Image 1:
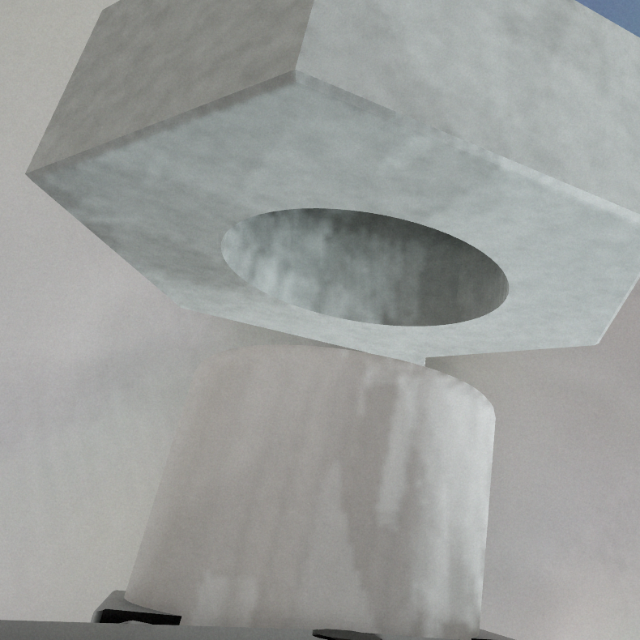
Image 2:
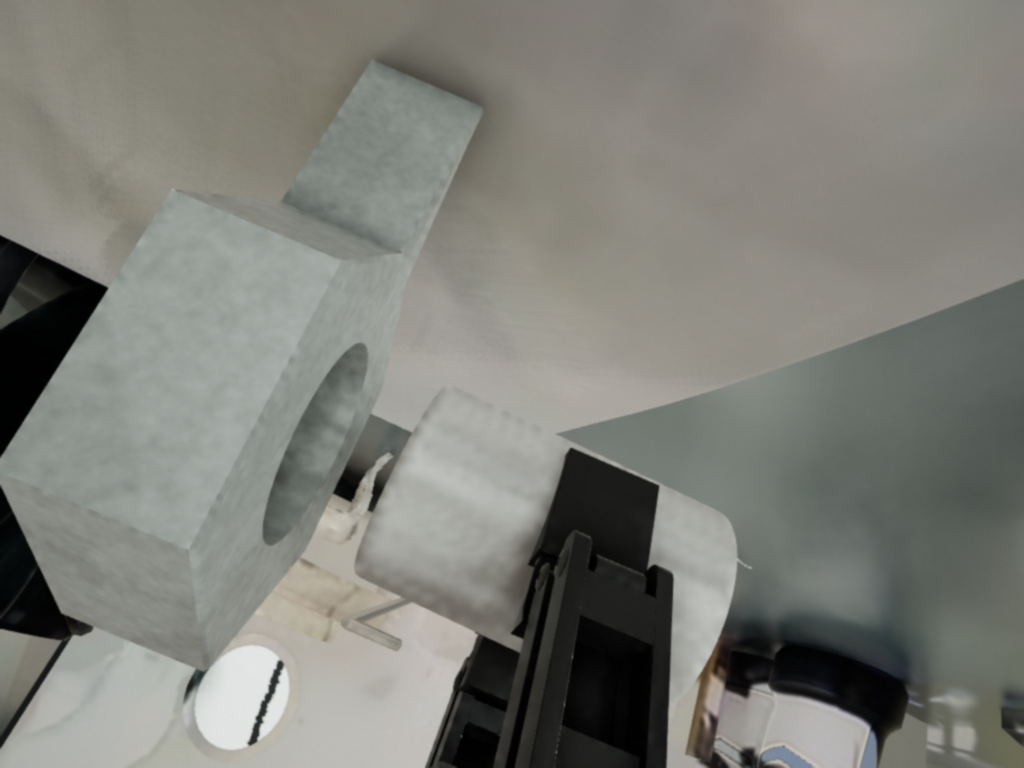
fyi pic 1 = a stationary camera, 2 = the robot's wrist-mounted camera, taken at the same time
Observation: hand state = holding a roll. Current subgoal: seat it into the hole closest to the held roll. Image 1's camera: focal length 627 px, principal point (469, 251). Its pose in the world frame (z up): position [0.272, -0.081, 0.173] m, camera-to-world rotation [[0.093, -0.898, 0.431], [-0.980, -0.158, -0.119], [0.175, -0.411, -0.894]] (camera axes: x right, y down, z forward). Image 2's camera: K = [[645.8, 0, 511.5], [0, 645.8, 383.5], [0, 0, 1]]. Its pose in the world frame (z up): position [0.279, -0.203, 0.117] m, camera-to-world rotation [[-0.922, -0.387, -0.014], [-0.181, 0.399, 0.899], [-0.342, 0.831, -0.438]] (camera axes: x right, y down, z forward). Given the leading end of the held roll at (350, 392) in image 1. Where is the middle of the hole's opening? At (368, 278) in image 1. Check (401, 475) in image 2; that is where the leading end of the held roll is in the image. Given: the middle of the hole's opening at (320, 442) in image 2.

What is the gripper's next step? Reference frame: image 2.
Swing the roll's back end 3 degrees toward the top of the picture, pivoting on its leading end. Then push it straight in.
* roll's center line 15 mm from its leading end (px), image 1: (329, 507)
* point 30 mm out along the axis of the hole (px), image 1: (330, 490)
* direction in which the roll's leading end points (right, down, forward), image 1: [0.10, -0.88, 0.47]
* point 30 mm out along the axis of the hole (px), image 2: (461, 501)
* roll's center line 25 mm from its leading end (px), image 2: (516, 529)
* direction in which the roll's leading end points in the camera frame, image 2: [-0.90, -0.43, 0.00]
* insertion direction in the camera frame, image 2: [-0.92, -0.39, -0.01]
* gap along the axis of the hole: 17.1 mm
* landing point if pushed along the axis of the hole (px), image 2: (320, 441)
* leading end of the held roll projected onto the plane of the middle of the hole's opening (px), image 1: (370, 279)
